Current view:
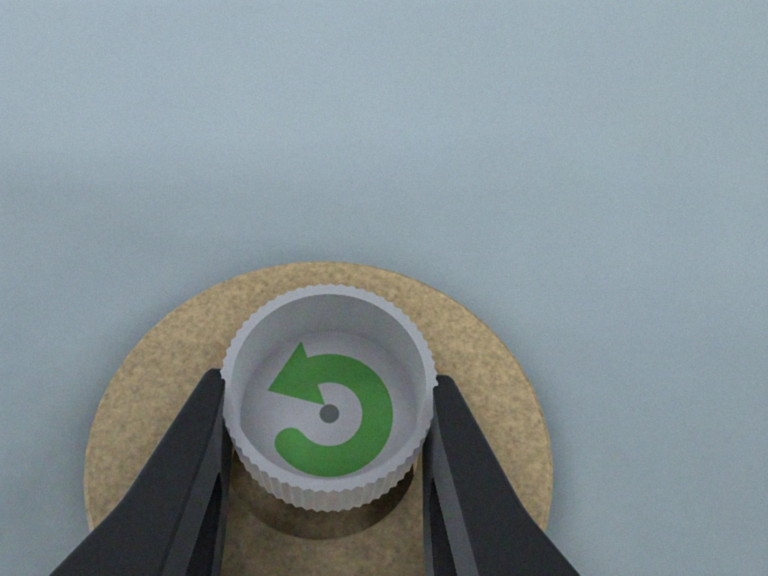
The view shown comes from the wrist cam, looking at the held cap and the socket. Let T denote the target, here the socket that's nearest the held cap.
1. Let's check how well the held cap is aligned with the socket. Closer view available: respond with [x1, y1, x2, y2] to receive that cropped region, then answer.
[140, 206, 510, 576]
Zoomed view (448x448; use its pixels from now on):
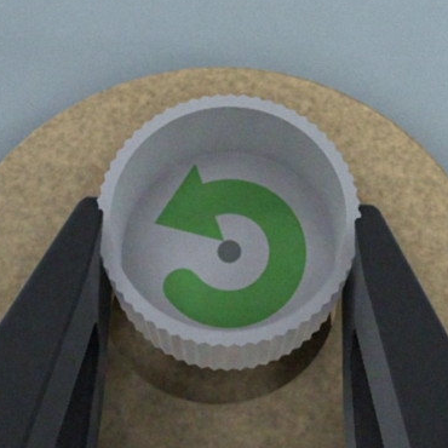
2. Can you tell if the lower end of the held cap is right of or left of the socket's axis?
Right
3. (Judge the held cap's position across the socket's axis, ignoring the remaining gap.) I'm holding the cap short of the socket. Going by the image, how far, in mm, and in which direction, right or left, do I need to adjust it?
1.2 mm, left
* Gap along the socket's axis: 8.2 mm
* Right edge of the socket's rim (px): (336, 288)
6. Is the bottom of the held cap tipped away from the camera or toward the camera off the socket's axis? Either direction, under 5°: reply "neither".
Away
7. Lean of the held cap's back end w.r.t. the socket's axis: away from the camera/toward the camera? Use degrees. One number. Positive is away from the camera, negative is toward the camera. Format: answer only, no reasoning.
-10
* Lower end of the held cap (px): (229, 255)
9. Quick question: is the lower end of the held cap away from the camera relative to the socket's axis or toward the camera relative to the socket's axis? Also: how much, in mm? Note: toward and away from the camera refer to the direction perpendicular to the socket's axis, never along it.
1.1 mm away
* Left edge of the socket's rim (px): (102, 292)
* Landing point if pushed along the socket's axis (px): (229, 282)
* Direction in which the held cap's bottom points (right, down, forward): [-0.05, 0.42, 0.91]
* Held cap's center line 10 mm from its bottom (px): (229, 232)
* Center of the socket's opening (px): (220, 290)
